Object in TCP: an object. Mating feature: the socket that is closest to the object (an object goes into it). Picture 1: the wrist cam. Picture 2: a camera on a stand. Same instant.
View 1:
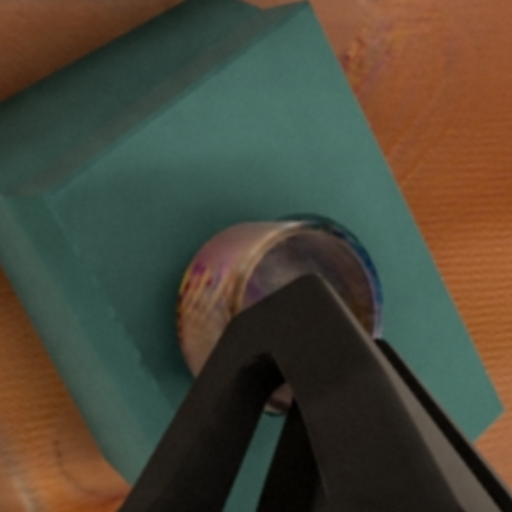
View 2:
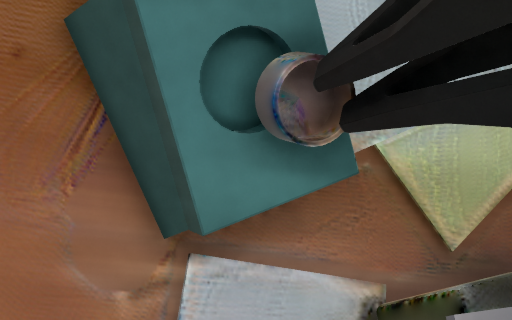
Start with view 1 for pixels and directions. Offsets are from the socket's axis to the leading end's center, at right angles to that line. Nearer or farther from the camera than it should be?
nearer
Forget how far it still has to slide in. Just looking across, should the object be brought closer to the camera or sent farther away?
farther away
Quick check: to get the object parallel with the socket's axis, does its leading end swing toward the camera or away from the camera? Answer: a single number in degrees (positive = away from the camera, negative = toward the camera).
0
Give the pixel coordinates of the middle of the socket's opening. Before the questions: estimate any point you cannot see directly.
[304, 318]
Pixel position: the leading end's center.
[254, 314]
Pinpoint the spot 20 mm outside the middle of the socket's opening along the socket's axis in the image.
[393, 325]
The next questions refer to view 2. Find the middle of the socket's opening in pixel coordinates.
[249, 79]
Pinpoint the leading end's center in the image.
[296, 96]
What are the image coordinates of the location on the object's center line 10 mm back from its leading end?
[311, 99]
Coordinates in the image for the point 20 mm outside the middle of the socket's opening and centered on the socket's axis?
[278, 85]
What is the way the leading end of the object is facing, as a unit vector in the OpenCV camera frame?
[-0.41, -0.13, 0.90]
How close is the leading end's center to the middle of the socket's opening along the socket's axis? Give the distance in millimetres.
5.5 mm
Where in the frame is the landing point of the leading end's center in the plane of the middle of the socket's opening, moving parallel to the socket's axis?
[287, 95]
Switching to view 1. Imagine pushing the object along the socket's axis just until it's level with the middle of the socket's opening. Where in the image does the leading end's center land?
[231, 313]
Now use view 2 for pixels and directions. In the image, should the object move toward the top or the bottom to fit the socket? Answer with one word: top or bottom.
top
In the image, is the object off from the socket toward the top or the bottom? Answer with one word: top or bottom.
bottom
